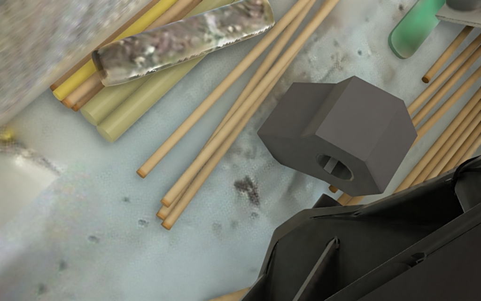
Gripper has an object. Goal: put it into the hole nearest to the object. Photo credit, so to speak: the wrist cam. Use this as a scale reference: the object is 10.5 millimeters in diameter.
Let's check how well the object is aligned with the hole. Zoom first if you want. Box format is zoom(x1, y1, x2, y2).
zoom(250, 90, 410, 250)
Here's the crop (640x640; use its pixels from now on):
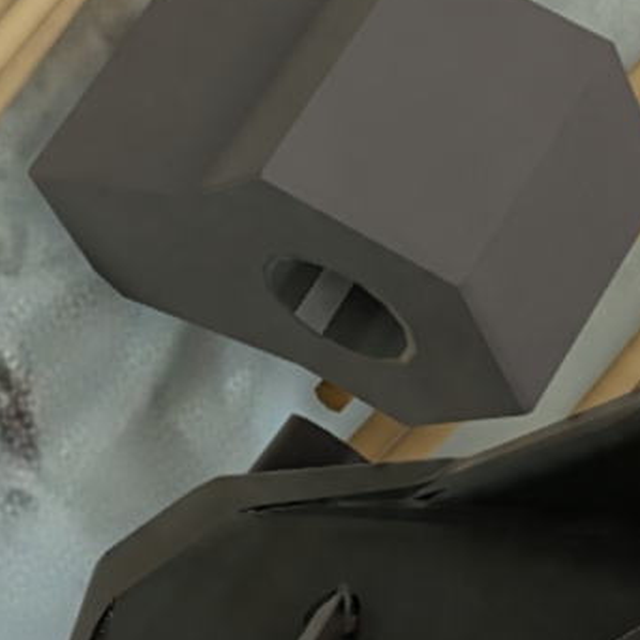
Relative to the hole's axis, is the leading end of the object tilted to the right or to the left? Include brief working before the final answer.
Leading end at (348, 457)
10 mm back along its center line: (265, 567)
If it were straight, that would be at (278, 569)
The difference has a component of 11.3 px to the left
At about 14.17 px/mm, that's 11.3 / 14.17 = 0.8 mm
Its rear end leans asin(0.8 / 10) = 5° that way, so its leading end points to the right
So: Right
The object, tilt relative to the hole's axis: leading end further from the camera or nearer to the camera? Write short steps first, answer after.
If it were straight, the object would be seen about 70° from end-on
It's seen about 82° from end-on
Its rear end leans 82 - 70 = 12° further from the camera, so its leading end points nearer to the camera
So: Nearer
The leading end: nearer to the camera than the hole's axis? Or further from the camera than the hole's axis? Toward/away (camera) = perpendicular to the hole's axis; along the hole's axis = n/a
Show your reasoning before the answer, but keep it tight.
Leading end at (348, 457), hole at (338, 309)
Gap along the axis ≈ 13.2 mm
Pushed straight in, it lands at (436, 317)
Its miss has a component of 45.7 px nearer to the camera
Scale that way ≈ 5.31 px/mm
Offset = 45.7 / 5.31 = 8.6 mm
So: Nearer
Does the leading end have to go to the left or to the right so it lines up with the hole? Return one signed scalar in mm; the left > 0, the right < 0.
6.6
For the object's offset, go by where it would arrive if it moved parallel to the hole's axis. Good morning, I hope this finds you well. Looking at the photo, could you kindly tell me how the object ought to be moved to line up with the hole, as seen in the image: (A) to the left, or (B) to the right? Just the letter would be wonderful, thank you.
A
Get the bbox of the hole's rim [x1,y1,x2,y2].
[270, 259, 407, 359]
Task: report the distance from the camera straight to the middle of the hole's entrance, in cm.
18.4 cm
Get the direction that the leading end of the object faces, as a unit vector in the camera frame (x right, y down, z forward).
[0.62, -0.78, 0.12]
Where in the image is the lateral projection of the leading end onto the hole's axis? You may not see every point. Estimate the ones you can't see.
(251, 443)
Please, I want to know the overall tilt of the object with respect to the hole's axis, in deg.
13
